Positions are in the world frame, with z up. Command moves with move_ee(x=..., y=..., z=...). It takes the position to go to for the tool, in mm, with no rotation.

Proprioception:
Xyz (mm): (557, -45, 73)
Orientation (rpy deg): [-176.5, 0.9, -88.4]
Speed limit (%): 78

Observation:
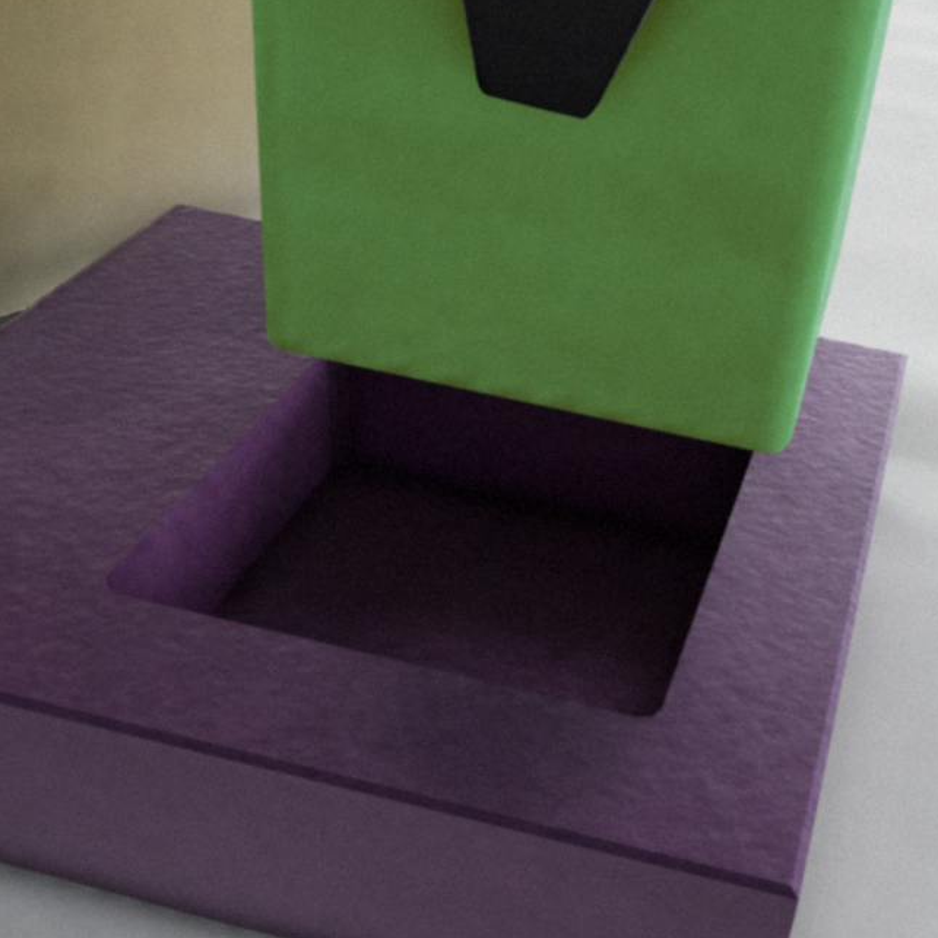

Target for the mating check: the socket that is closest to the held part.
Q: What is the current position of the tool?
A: (557, -45, 73)
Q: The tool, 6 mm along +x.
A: move_ee(x=563, y=-45, z=73)
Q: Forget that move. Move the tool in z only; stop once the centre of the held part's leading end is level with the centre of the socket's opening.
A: move_ee(x=557, y=-45, z=57)
